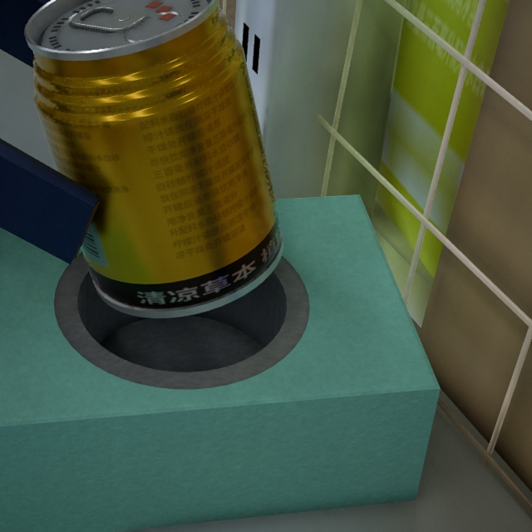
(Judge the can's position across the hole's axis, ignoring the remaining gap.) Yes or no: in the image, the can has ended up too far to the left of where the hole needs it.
No
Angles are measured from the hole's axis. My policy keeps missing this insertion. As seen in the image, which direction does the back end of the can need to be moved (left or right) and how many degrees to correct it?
Right, 14.5 degrees
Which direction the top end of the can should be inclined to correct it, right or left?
It should be inclined to the right.
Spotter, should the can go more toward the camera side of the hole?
Yes
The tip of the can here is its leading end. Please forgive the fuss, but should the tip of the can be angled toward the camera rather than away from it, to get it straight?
No
